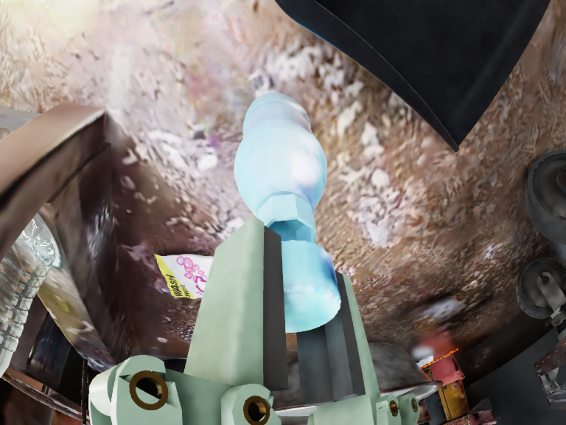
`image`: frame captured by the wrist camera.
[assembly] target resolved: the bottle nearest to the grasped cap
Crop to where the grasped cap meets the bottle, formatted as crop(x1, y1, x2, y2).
crop(220, 160, 390, 330)
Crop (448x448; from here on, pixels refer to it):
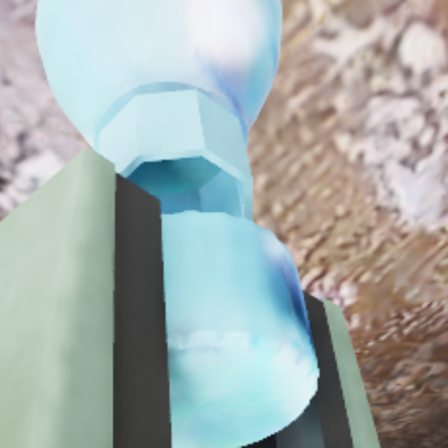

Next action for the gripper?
Move the grasped cap 2.8 mm farther from the camera. Then guide it straight on.
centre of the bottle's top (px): [177, 210]
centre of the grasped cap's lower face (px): [185, 287]
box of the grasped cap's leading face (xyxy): [73, 209, 295, 347]
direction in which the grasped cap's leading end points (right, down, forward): [-0.06, -0.64, 0.77]
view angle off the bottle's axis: 44 deg
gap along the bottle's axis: 18.7 mm
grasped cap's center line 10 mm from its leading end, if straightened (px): [191, 344]
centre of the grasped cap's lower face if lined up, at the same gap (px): [186, 299]
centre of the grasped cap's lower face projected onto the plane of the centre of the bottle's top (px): [176, 197]
